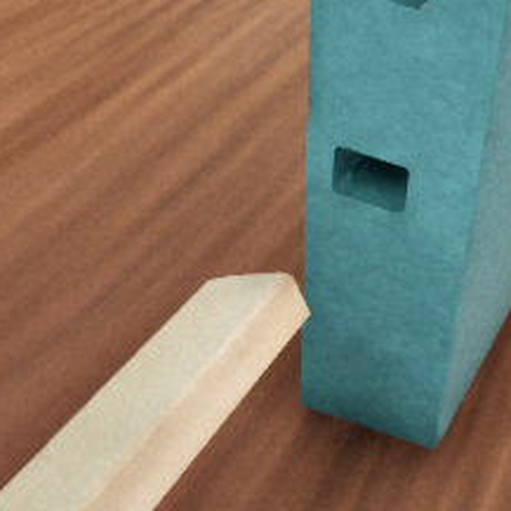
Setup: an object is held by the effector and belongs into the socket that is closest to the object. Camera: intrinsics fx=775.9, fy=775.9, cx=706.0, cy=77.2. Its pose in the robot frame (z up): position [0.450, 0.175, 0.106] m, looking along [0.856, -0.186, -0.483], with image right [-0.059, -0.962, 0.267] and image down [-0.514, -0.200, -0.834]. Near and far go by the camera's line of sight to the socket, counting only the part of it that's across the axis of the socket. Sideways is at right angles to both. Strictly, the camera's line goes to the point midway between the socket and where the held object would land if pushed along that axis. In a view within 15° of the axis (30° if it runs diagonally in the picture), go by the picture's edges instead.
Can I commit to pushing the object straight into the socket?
No. Roll the object 20.6° clockwise, as seen from its rear end. Then push it straight in.
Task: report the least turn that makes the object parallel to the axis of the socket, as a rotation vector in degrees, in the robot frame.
[1, 2, 0]
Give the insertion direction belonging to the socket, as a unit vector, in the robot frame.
[0.97, -0.22, 0.00]
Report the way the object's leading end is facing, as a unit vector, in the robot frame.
[0.98, -0.22, 0.04]
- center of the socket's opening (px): [370, 180]
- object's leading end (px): [267, 291]
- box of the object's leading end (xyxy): [220, 266, 313, 315]
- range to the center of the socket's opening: 9.6 cm
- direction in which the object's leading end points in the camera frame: [0.16, -0.49, 0.86]
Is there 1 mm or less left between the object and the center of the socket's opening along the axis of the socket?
no
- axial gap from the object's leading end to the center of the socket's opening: 18 mm
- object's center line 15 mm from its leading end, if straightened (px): [137, 429]
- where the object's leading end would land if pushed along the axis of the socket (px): [370, 181]
